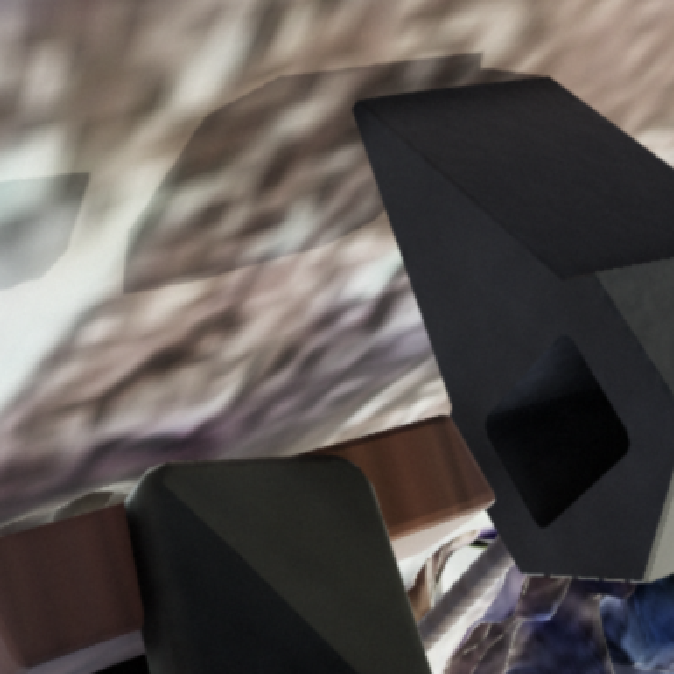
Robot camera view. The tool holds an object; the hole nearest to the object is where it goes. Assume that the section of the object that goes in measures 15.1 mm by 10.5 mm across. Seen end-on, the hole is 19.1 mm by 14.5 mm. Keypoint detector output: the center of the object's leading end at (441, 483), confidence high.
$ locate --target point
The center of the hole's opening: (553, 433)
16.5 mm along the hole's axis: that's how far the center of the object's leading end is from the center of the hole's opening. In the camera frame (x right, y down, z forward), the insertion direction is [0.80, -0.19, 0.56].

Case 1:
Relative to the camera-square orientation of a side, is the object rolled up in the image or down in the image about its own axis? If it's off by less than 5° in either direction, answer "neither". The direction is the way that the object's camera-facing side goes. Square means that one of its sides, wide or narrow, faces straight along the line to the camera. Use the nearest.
up

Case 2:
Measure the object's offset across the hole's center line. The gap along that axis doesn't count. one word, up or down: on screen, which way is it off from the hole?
down

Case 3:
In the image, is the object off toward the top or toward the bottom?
Bottom

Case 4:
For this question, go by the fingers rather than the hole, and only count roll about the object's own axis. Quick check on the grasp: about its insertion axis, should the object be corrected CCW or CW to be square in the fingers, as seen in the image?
CCW

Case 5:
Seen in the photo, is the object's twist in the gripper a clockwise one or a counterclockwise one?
It's a clockwise twist.

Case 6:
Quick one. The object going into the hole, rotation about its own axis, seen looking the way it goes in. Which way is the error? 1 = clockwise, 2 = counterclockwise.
1

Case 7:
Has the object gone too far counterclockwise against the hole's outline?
No

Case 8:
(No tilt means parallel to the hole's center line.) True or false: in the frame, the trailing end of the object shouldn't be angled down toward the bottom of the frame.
True

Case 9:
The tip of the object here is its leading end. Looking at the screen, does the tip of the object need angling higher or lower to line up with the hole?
Lower

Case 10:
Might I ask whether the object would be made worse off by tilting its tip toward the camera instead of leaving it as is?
No

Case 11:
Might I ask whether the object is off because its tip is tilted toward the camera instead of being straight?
No

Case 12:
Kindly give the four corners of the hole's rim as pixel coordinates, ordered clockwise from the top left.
(565, 329), (637, 443), (541, 532), (478, 425)

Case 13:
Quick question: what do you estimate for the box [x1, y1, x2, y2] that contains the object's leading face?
[381, 408, 506, 553]

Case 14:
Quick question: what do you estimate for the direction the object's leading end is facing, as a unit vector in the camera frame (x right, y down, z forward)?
[0.75, -0.21, 0.62]

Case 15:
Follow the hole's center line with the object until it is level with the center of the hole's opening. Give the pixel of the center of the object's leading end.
(556, 450)
